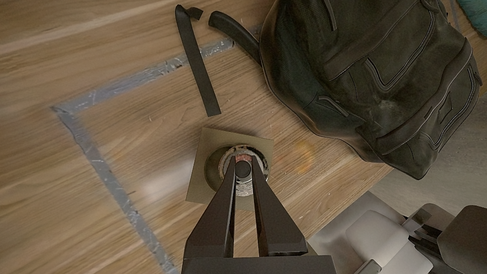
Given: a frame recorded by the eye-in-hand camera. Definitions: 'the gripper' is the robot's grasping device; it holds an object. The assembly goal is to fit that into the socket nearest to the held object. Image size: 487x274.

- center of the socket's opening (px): (229, 169)
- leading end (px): (243, 169)
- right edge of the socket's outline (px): (254, 169)
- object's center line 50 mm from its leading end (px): (243, 169)
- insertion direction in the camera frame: [-0.10, 0.21, 0.97]
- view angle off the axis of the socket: 2°
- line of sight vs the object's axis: 1°
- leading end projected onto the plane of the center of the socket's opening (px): (242, 169)
